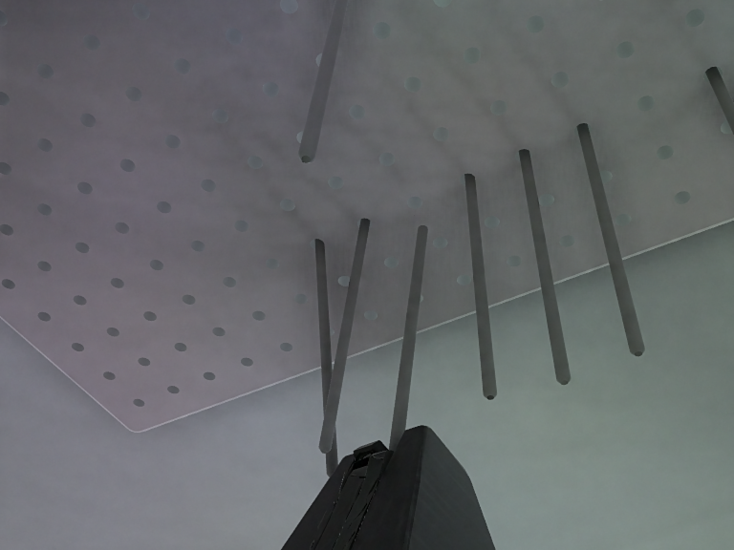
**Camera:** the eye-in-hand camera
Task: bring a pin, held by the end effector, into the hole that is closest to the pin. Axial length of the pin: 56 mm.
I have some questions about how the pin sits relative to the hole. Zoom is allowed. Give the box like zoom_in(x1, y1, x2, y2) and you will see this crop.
zoom_in(330, 130, 530, 330)
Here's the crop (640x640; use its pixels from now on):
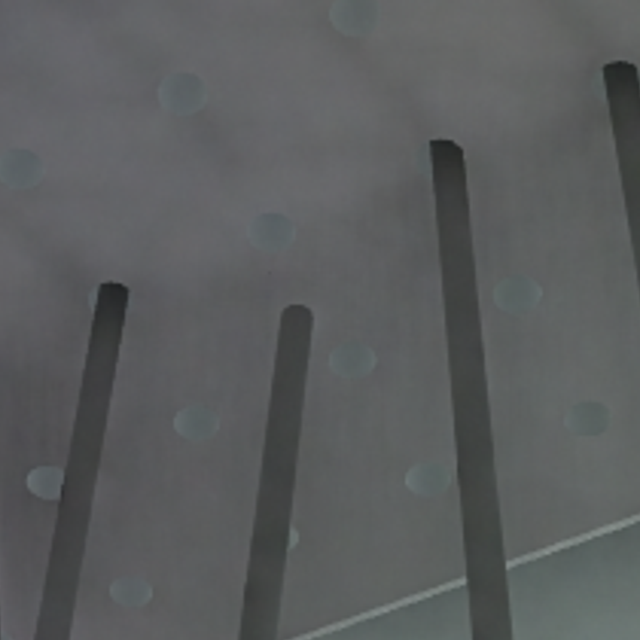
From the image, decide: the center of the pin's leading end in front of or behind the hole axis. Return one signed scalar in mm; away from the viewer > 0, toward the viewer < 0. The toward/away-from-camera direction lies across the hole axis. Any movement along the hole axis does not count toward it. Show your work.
Leading end at x=297, y=311, hole at x=271, y=232
Gap along the axis ≈ 6.8 mm
Pushed straight in, it lands at x=300, y=232
Its miss has a component of 0.5 px toward the viewer
Scale that way ≈ 15.26 px/mm
Offset = 0.5 / 15.26 = 0.0 mm
Answer: 0.0
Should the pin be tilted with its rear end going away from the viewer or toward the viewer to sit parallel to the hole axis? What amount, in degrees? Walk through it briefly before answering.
Leading end at x=297, y=311
20 mm back along its center line: x=267, y=558
If it were straight, that would be at x=289, y=583
The difference has a component of 22.9 px toward the viewer
At about 16.04 px/mm, that's 22.9 / 16.04 = 1.4 mm
Its rear end leans asin(1.4 / 20) = 4° that way, so its leading end points away from the viewer
Answer: away, 4°
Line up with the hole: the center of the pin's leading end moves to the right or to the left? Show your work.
Leading end at x=297, y=311, hole at x=271, y=232
Gap along the axis ≈ 6.8 mm
Pushed straight in, it lands at x=300, y=232
Its miss has a component of 29.0 px to the right
Scale that way ≈ 18.87 px/mm
Offset = 29.0 / 18.87 = 1.5 mm
Answer: left
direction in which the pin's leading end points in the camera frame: [0.12, -0.60, 0.79]
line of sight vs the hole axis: 36°
